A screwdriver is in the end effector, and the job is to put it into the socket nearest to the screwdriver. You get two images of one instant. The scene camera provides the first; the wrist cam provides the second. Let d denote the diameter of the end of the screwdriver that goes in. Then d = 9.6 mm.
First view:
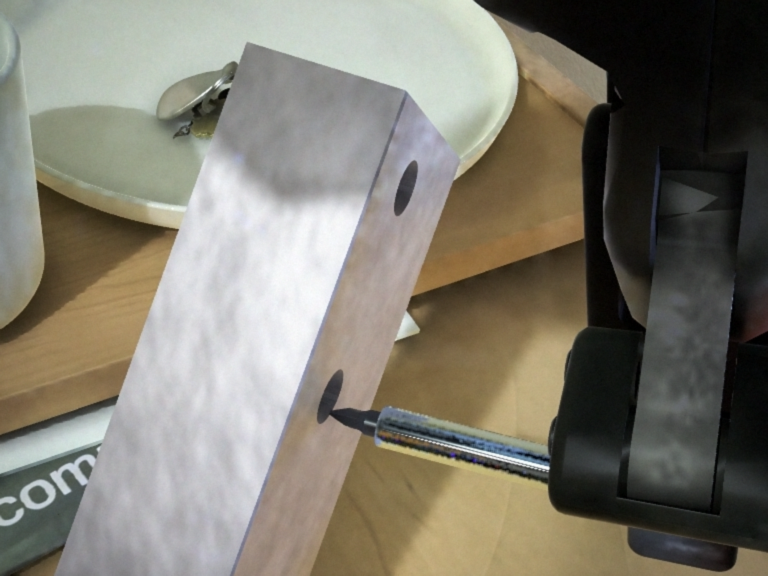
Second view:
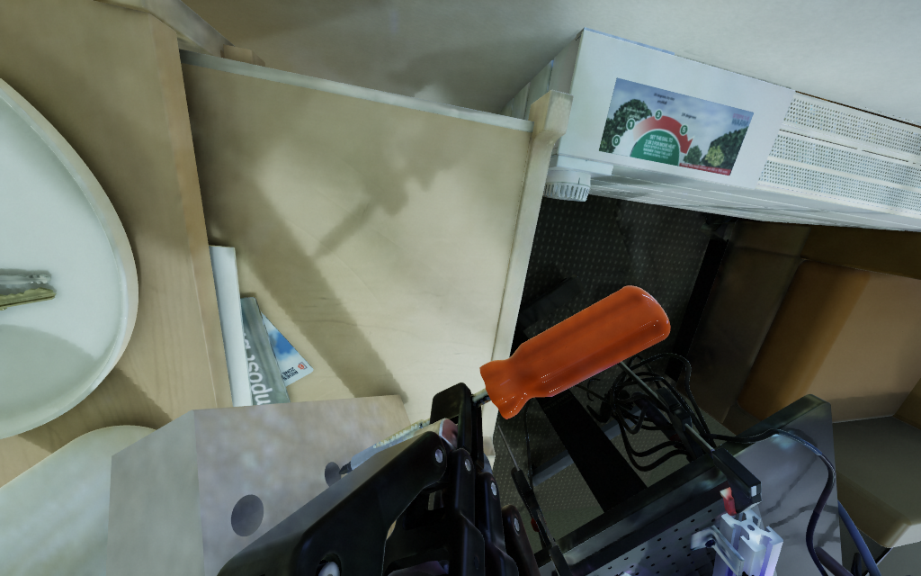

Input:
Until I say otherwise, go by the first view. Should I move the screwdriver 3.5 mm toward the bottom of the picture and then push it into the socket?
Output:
No. That move goes the wrong way. Tilt the screwdriver's back end 7.6° toward the bottom of the picture and 2.6° away from the viewer, pivoting on its leading end. Shift the screwdriver 3.5 mm toward the top of the picture. Then slide it straight in.
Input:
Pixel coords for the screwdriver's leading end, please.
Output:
[329, 412]
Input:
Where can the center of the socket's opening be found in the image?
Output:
[330, 396]
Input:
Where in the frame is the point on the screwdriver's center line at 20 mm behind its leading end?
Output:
[411, 433]
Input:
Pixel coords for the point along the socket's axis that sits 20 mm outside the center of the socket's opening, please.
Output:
[408, 428]
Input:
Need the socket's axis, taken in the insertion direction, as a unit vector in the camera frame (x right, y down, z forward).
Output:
[-0.91, -0.33, 0.26]
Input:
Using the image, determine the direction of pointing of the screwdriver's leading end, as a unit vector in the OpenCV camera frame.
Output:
[-0.94, -0.20, 0.28]
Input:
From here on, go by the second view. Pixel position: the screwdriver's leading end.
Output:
[339, 473]
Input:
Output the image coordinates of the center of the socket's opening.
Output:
[333, 474]
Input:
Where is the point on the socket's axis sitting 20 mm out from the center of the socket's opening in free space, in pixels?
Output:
[363, 457]
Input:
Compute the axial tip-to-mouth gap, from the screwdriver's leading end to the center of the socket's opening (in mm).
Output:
1.4
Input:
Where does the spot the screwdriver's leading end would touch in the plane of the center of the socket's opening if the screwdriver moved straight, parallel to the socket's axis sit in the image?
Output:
[337, 474]
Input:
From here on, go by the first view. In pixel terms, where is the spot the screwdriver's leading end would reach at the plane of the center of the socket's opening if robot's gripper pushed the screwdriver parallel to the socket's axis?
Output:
[324, 410]
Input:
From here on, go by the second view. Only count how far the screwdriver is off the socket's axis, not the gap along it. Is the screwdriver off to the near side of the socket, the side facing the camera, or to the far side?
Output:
far
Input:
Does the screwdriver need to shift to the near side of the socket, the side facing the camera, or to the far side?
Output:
near
